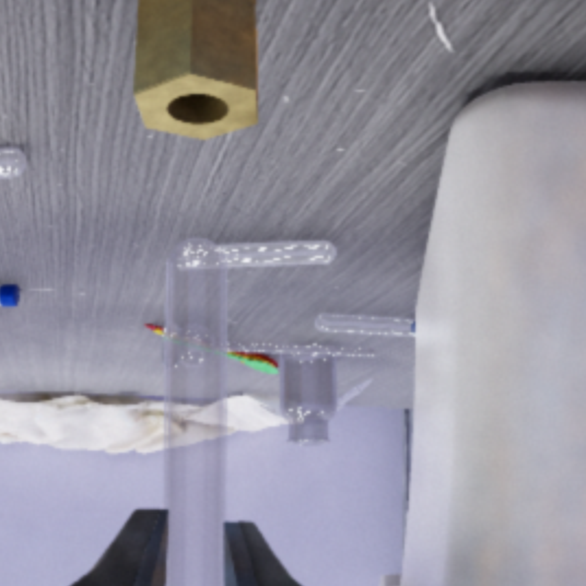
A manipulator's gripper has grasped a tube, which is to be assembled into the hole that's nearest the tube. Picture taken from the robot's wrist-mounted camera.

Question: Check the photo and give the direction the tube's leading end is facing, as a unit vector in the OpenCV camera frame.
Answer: [0.01, -1.00, 0.00]
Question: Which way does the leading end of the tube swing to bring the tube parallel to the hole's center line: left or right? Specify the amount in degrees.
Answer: 0°
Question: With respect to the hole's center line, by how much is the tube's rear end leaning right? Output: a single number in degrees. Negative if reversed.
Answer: 0
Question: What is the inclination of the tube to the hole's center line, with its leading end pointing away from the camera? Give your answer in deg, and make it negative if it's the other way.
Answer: -4
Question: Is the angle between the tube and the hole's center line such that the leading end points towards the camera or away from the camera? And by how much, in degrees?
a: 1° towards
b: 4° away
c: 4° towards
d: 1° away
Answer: c
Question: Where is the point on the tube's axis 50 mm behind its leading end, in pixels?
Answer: [194, 499]
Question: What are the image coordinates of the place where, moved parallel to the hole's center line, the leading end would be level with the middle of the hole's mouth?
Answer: [198, 110]
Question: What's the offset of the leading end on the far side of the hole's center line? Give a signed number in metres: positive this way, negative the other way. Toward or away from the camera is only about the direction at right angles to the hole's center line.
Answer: 0.000
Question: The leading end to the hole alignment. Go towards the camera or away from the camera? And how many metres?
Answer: 0.000 m
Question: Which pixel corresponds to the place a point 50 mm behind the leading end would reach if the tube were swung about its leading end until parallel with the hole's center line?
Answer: [193, 499]
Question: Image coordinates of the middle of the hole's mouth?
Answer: [198, 109]
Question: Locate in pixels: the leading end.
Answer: [197, 239]
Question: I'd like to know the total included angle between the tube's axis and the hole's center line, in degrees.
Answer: 4°
